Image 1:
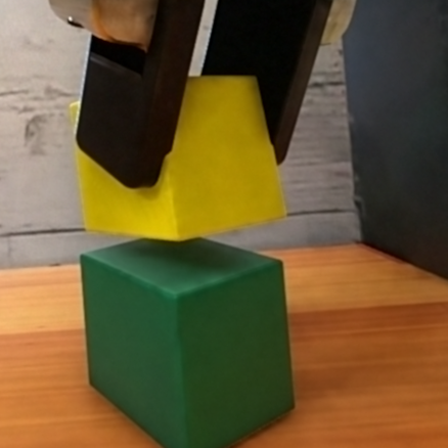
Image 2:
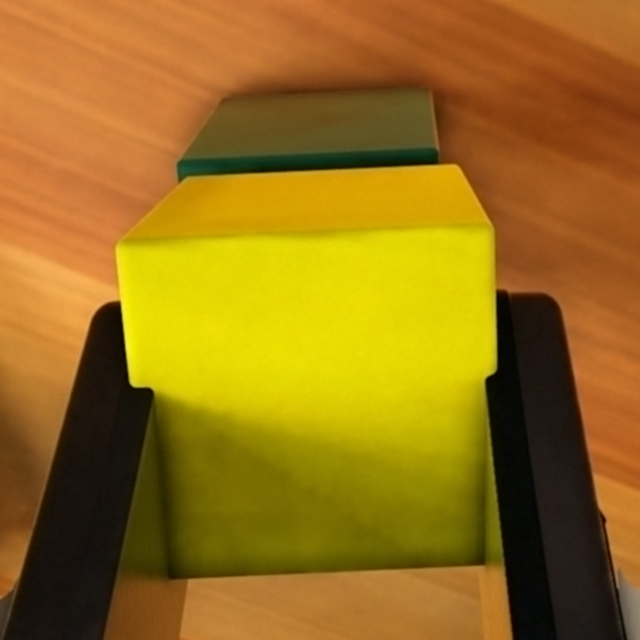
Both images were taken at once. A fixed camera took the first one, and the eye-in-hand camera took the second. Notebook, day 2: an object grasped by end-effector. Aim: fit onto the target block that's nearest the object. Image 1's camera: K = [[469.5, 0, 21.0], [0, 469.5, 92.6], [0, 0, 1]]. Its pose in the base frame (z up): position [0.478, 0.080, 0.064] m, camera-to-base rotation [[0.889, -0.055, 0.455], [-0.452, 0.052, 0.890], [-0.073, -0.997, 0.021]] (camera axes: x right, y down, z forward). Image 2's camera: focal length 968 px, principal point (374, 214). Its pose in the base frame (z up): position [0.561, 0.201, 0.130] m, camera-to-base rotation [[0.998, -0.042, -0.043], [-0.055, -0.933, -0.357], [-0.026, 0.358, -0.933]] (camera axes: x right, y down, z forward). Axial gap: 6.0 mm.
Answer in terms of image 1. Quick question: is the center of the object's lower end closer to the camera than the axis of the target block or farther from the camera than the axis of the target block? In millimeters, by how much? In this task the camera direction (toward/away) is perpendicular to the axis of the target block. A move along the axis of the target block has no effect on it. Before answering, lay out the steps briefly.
Image 1: leading end at (180, 225), target block at (174, 255)
Image 2: leading end at (329, 301), target block at (316, 277)
Let g be the gap along the axis, d the offset away from image 1's camera, and s the offset to the right in image 1
s ≈ 1.6 mm
In image 1 it looks 6.1 mm out along the axis: 0.95 g + 0.31 d = 6.1
In image 2 it looks 2.3 mm out along the axis: 0.43 g - 0.79 d + 0.45 s = 2.3
Solving: g = 6.0 mm, d = 1.3 mm
Final answer: Farther, 1.3 mm
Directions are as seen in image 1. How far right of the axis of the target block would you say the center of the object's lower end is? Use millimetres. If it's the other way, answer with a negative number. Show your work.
Leading end at (180, 225), target block at (174, 255)
Gap along the axis ≈ 6.0 mm
Pushed straight on, it lands at (182, 254)
Its miss has a component of 7.9 px right
Scale that way ≈ 4.99 px/mm
Offset = 7.9 / 4.99 = 1.6 mm
Final answer: 1.6
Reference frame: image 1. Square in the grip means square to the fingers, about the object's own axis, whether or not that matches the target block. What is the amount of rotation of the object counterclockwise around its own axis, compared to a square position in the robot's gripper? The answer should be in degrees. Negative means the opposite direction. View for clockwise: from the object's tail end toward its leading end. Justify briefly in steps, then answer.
Across its leading end, its midline runs from (125, 236) to (228, 216)
Square in the fingers, that would run from (124, 236) to (229, 216)
So it's rolled about 1° counterclockwise
Final answer: 1
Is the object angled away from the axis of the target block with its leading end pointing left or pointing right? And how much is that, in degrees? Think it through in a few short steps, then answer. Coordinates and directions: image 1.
Leading end at (180, 225)
10 mm back along its center line: (172, 177)
If it were straight, that would be at (176, 178)
The difference has a component of 3.8 px left
At about 4.91 px/mm, that's 3.8 / 4.91 = 0.8 mm
Its tail end leans asin(0.8 / 10) = 5° that way, so its leading end points right
Final answer: Right, 5°
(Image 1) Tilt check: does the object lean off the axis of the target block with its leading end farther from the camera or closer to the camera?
Closer
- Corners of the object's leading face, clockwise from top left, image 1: (84, 232), (181, 214), (288, 218), (178, 241)
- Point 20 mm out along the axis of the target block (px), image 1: (167, 160)
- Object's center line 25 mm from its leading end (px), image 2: (317, 391)
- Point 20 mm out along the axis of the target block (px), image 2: (298, 365)
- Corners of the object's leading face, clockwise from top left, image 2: (183, 175), (459, 163), (467, 420), (206, 432)
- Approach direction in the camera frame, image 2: [0.03, -0.36, 0.93]
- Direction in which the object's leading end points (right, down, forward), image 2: [-0.01, -0.21, 0.98]
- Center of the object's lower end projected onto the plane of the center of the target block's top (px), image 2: (333, 278)
